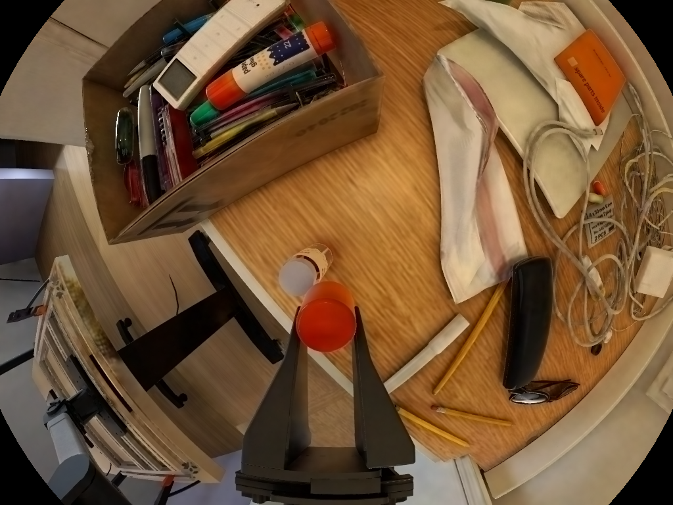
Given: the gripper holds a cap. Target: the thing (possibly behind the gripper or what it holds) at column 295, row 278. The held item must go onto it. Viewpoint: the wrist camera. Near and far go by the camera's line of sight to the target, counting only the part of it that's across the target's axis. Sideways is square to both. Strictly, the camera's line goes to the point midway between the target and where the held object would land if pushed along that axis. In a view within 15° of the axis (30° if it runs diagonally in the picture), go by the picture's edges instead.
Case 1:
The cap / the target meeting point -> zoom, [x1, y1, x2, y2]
[250, 210, 440, 400]
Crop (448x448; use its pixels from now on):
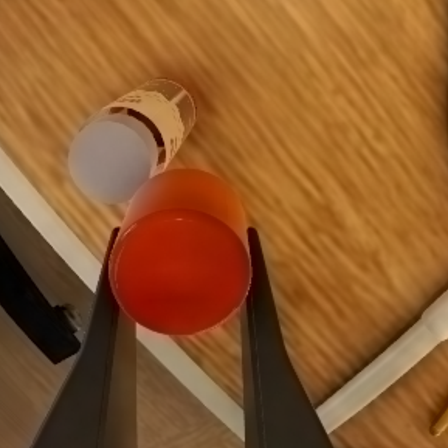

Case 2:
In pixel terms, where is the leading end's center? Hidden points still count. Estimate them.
[185, 224]

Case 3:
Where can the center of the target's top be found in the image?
[108, 163]

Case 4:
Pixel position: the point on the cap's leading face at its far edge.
[156, 270]

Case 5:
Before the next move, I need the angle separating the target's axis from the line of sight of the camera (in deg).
20.6

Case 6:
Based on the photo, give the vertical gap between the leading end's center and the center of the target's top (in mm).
17.6

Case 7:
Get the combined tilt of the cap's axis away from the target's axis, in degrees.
5.6
